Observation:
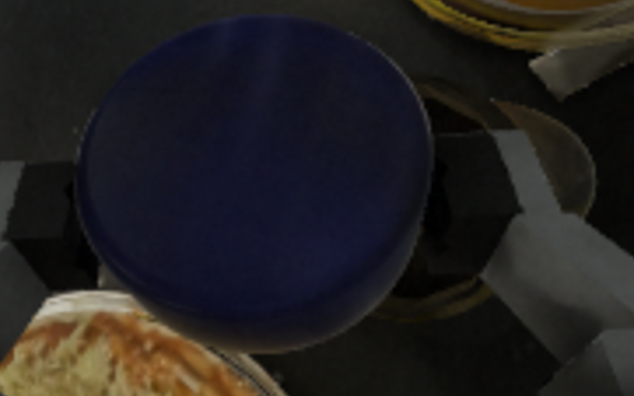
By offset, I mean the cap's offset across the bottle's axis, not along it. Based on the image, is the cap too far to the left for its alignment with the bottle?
Yes
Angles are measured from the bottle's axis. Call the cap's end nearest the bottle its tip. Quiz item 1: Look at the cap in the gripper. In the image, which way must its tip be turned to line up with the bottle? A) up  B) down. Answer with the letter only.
A
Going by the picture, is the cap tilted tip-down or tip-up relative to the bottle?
tip-down
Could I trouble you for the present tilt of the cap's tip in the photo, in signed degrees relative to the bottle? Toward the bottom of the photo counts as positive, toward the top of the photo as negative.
+27°
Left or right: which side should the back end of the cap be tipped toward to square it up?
Left
